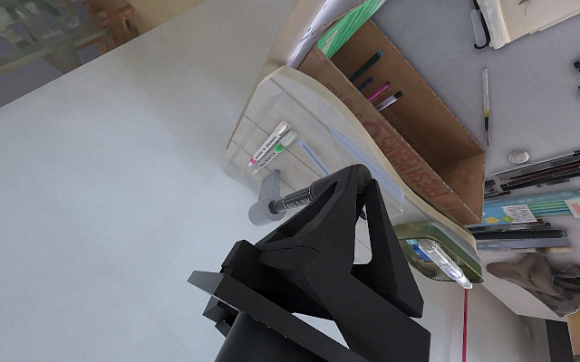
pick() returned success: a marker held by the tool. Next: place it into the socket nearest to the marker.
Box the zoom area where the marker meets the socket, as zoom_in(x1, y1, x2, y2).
zoom_in(230, 160, 330, 260)
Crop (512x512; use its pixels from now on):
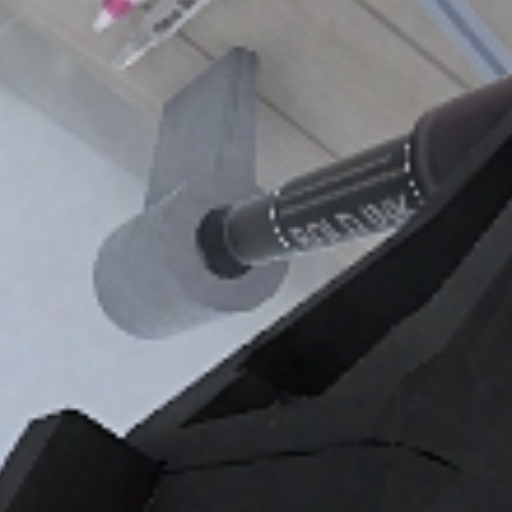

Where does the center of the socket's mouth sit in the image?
(228, 242)

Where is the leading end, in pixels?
(245, 234)

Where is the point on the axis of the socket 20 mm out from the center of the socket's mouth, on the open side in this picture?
(262, 225)

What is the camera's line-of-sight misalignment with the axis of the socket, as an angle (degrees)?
27 degrees

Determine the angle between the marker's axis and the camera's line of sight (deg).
24 degrees

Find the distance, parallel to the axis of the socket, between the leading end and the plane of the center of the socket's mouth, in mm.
Can't tell exactly at this size: roughly 0 to 22 mm. A closer look would settle it.

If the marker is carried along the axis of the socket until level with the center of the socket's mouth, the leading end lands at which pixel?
(218, 247)

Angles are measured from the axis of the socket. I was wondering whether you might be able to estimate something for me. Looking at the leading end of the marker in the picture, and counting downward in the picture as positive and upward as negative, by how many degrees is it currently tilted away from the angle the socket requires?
-2°

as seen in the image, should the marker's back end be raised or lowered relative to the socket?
it should be raised.

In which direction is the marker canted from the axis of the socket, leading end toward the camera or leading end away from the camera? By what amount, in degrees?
away, 4 degrees

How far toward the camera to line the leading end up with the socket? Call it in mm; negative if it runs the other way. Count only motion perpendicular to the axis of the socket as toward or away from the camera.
-3.2

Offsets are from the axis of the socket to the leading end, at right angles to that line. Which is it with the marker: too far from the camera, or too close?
Too close to the camera, 3.2 mm.
